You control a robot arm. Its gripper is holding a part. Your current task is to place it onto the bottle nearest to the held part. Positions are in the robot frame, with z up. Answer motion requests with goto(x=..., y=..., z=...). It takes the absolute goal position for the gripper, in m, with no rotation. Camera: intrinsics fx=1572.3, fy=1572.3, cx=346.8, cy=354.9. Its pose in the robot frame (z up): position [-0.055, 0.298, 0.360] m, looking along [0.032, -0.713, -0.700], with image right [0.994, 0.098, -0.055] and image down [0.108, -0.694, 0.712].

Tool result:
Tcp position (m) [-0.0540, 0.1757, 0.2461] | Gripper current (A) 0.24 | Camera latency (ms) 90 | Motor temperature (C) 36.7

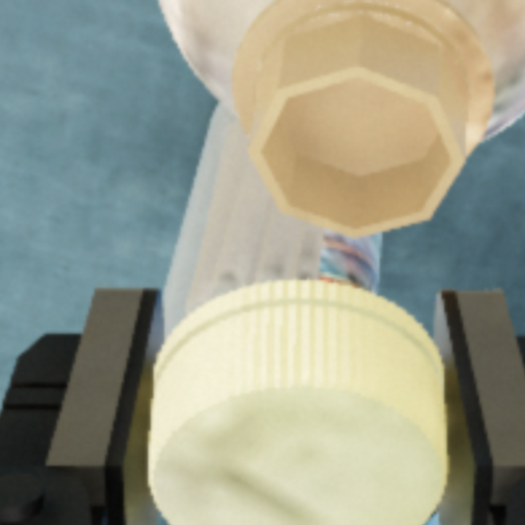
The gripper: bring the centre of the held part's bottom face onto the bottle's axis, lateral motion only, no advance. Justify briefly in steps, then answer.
Now at [-0.0540, 0.1757, 0.2461]
Move by [0.0038, 0.0065, 0.0000]
x: -0.0540 + 0.0038 = -0.0502
y: 0.1757 + 0.0065 = 0.1822
z: 0.2461 + 0.0000 = 0.2461
Answer: goto(x=-0.0502, y=0.1822, z=0.2461)

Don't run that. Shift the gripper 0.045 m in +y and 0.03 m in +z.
goto(x=-0.0540, y=0.2207, z=0.2761)

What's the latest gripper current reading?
0.24 A
